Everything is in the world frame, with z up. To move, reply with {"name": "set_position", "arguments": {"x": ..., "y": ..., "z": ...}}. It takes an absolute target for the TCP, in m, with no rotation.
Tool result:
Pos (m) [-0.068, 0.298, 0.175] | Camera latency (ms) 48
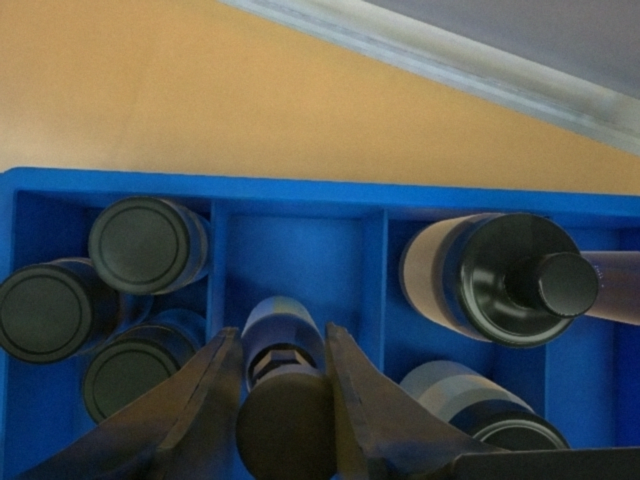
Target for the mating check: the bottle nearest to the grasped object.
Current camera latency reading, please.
48 ms

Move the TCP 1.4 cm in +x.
{"name": "set_position", "arguments": {"x": -0.054, "y": 0.298, "z": 0.175}}
